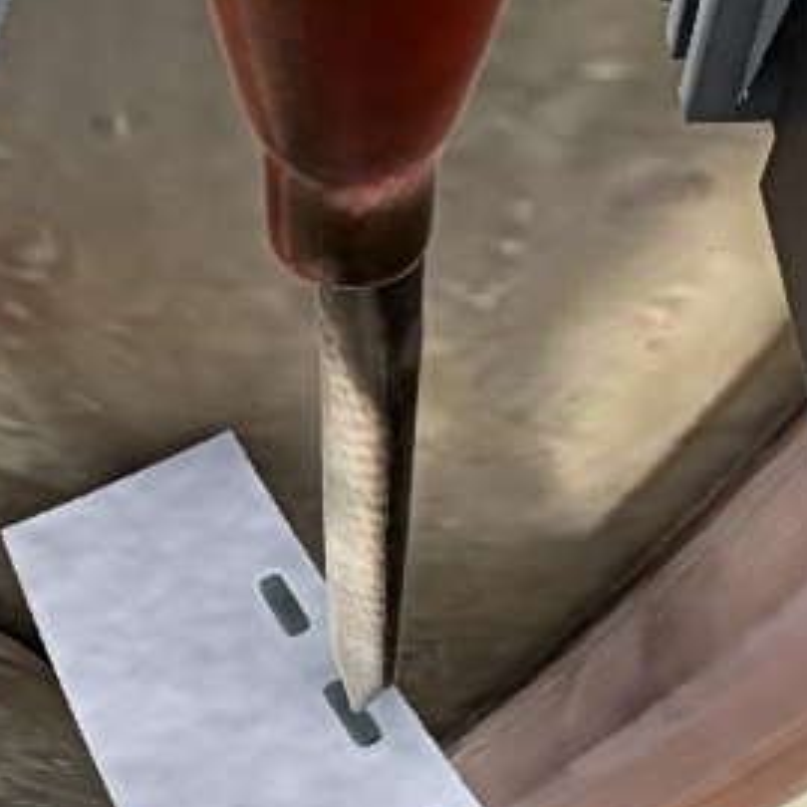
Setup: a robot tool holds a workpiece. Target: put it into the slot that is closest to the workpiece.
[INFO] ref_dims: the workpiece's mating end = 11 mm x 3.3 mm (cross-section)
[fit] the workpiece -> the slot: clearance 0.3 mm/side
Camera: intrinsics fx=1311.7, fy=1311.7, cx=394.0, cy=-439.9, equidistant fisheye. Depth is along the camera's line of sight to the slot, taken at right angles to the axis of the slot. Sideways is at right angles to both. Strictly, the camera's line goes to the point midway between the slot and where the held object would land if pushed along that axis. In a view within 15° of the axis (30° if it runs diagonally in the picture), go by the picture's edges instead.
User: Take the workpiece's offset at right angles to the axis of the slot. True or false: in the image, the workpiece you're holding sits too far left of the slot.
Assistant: False

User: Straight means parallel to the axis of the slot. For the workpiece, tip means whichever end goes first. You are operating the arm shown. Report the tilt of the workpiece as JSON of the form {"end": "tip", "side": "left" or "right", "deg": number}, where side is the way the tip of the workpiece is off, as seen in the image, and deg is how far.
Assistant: {"end": "tip", "side": "left", "deg": 15.4}

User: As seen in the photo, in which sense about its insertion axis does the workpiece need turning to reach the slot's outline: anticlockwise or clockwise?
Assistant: clockwise

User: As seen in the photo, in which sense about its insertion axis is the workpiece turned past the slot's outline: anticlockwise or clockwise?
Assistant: anticlockwise

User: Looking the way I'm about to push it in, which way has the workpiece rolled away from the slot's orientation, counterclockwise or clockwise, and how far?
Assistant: Counterclockwise, 12.0°.
